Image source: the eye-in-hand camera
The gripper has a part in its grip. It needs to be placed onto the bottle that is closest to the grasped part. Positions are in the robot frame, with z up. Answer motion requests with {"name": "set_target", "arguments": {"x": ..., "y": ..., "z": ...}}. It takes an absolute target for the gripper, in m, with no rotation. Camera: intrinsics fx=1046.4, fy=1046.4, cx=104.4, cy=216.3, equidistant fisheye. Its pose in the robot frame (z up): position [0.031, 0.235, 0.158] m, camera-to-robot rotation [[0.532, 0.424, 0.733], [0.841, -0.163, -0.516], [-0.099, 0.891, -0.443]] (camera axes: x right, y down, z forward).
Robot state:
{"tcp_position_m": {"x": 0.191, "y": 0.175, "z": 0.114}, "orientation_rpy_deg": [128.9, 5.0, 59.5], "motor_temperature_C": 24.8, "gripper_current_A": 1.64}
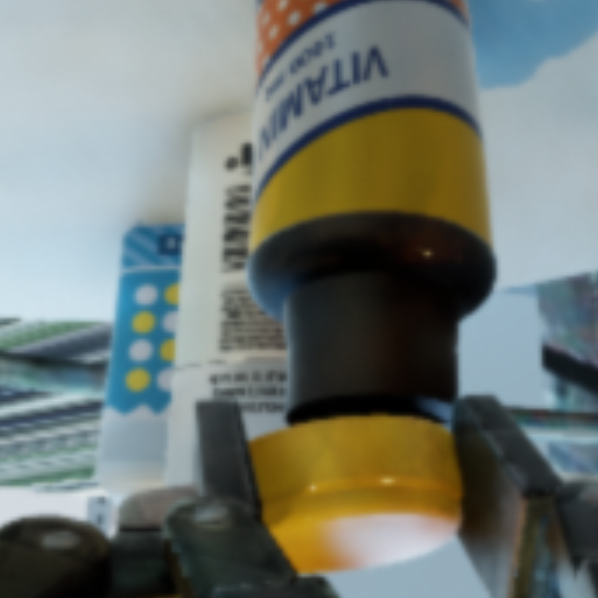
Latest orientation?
[128.9, 5.0, 59.5]
